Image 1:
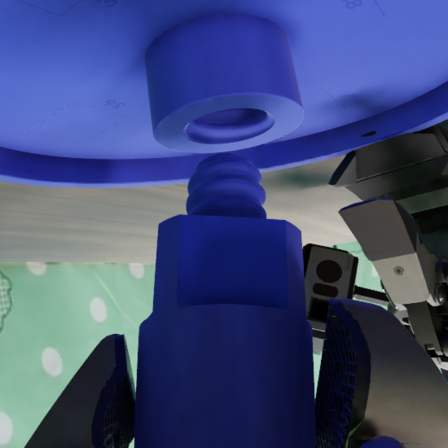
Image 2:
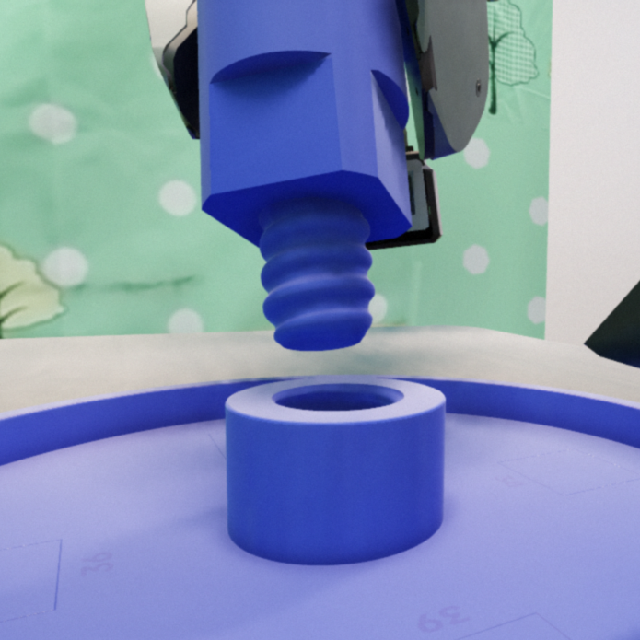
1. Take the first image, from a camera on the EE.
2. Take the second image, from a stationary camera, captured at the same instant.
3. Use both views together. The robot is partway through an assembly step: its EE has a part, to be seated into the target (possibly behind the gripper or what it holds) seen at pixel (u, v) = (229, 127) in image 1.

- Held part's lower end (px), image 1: (226, 169)
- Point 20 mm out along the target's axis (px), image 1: (240, 193)
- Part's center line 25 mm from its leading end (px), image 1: (225, 246)
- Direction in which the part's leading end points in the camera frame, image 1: [0.00, -0.96, 0.29]
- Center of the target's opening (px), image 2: (339, 396)
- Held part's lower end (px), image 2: (321, 342)
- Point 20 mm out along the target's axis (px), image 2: (339, 298)
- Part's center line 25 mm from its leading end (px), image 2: (314, 223)
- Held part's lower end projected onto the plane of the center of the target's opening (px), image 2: (321, 399)
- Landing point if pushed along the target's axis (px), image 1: (220, 133)

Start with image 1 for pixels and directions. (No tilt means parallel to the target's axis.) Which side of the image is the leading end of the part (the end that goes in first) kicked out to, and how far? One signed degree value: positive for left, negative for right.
-7°

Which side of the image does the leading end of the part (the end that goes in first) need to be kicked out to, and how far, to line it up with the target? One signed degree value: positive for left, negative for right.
7°

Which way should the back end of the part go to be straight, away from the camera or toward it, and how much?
Away from the camera, 18 degrees.

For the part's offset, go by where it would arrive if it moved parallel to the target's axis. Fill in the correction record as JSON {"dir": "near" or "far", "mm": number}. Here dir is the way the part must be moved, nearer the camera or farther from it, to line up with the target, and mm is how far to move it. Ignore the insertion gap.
{"dir": "near", "mm": 3.5}

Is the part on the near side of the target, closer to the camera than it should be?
No

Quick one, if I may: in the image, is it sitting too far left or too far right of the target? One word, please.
left

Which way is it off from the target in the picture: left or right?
Left

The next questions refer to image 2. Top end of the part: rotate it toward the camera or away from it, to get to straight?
Toward
